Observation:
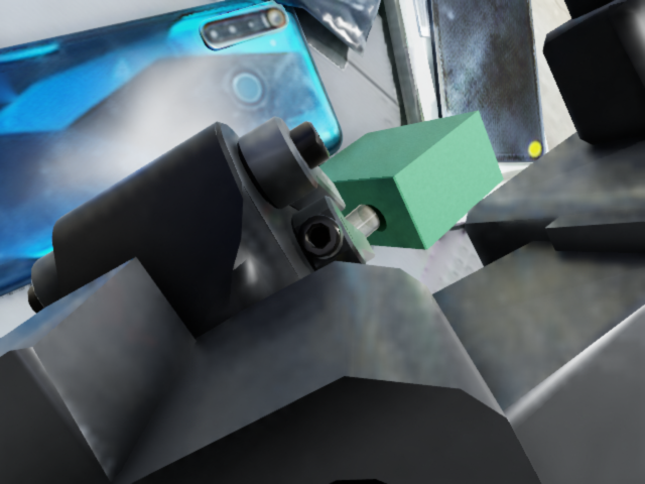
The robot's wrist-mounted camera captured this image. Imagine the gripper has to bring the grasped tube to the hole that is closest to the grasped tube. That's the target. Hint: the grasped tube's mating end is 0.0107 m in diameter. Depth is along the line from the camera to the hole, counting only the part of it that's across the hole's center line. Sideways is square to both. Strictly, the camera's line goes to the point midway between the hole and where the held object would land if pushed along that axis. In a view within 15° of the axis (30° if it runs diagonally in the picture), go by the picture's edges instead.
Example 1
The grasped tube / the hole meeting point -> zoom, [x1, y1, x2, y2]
[310, 150, 420, 260]
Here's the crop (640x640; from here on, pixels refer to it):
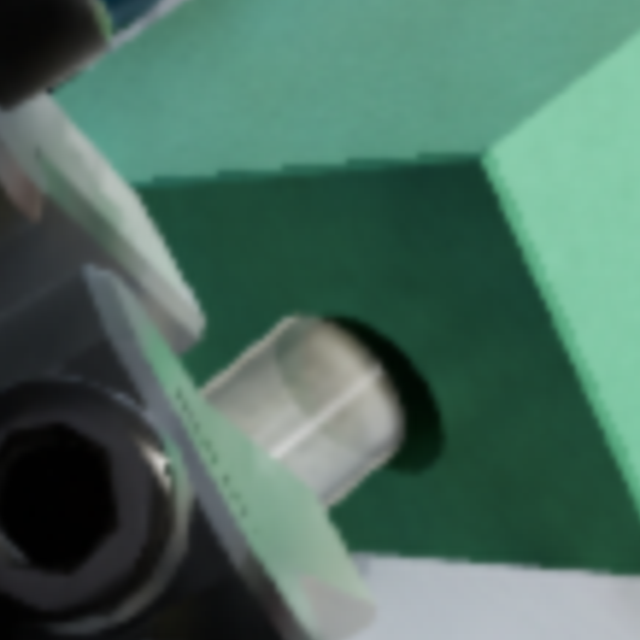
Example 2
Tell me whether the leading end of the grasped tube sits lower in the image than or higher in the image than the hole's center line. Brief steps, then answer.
Leading end at (338, 386), hole at (372, 395)
Gap along the axis ≈ 2.9 mm
Pushed straight in, it lands at (368, 362)
Its miss has a component of 27.7 px up in the image
Scale that way ≈ 15.64 px/mm
Offset = 27.7 / 15.64 = 1.8 mm
=> higher
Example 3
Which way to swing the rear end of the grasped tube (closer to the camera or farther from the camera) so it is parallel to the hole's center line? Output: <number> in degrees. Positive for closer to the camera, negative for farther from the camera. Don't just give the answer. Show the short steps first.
If it were straight, the grasped tube would be seen about 58° from end-on
It's seen about 58° from end-on
Its rear end leans 58 - 58 = 0°
=> 0
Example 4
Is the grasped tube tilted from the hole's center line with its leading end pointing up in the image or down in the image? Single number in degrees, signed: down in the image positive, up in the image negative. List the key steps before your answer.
Leading end at (338, 386)
10 mm back along its center line: (232, 475)
If it were straight, that would be at (230, 473)
The difference has a component of 3.0 px down in the image
At about 16.2 px/mm, that's 3.0 / 16.2 = 0.2 mm
Its rear end leans asin(0.2 / 10) = 1° that way, so its leading end points up in the image
=> -1
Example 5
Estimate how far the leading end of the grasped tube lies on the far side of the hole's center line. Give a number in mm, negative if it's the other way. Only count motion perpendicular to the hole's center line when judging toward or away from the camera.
-2.1
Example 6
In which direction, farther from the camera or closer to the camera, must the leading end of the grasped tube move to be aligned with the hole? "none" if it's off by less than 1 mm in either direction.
farther
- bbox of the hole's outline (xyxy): [302, 315, 443, 473]
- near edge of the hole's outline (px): (412, 362)
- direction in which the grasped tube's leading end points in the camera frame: [0.69, -0.57, 0.45]
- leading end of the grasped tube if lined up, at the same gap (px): (342, 419)
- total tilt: 1 degree
